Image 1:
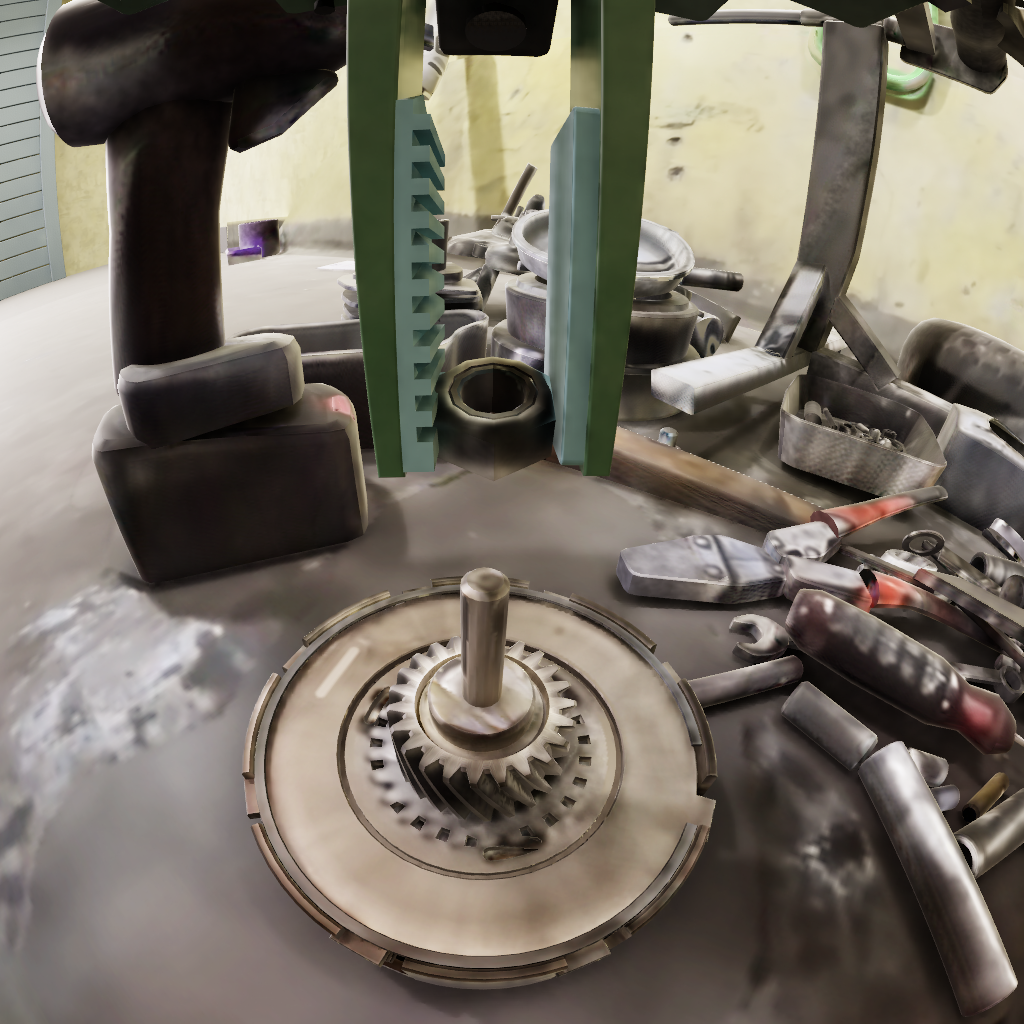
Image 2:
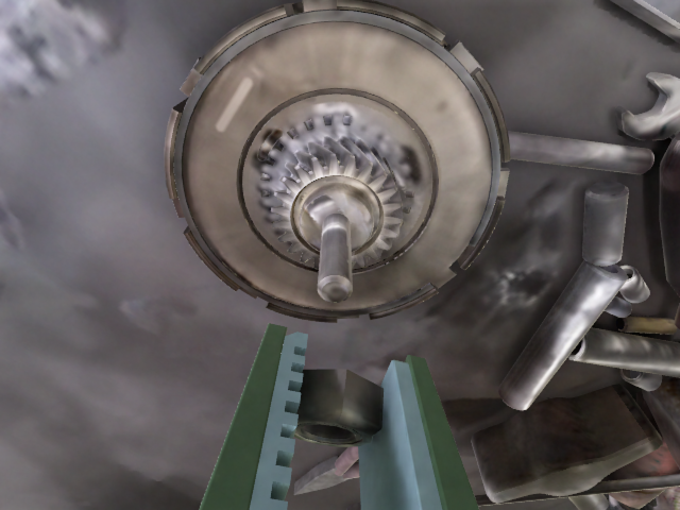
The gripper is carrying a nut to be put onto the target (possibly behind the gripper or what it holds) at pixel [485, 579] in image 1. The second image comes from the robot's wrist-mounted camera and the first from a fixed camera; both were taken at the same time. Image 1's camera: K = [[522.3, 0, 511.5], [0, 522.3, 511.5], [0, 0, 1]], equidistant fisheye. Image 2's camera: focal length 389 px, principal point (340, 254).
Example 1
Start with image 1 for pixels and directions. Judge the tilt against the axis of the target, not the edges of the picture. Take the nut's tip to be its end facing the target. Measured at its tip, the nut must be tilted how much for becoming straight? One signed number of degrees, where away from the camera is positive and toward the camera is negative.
-18°
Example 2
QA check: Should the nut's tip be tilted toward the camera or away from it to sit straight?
The tip should be tilted 18° toward the camera.
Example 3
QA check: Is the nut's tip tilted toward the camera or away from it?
The tip is tilted 18° away from the camera.
